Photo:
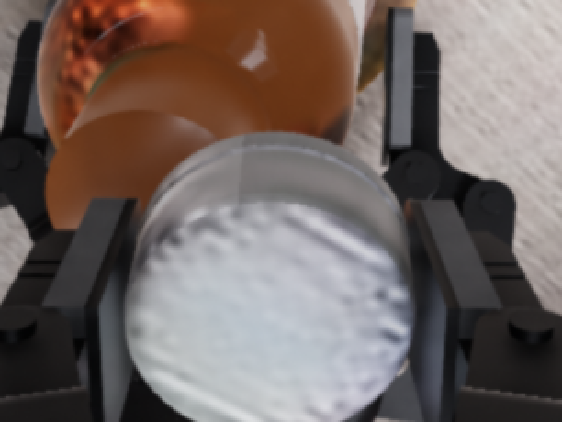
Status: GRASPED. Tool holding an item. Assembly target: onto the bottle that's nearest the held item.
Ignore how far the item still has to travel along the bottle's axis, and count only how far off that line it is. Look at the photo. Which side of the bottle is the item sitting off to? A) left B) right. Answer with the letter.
B

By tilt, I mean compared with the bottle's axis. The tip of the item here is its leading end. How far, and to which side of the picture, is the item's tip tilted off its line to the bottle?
4° to the left

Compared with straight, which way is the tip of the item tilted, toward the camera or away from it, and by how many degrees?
Away from the camera, 3°

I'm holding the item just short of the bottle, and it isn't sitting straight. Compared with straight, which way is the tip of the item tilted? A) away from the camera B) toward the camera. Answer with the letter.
A

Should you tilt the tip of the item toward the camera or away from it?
toward
